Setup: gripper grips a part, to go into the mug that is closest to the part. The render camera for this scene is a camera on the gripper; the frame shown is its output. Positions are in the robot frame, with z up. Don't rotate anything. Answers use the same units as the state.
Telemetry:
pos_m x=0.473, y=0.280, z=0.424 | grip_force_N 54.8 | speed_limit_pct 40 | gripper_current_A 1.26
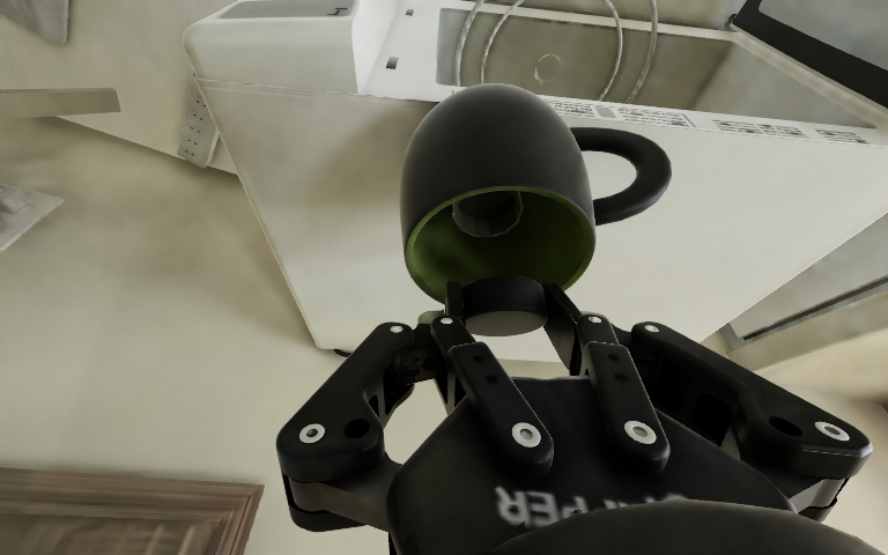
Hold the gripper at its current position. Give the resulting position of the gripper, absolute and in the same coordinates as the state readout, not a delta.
x=0.473, y=0.280, z=0.424

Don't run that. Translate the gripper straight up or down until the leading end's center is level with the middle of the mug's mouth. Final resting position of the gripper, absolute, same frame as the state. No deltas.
x=0.473, y=0.280, z=0.418
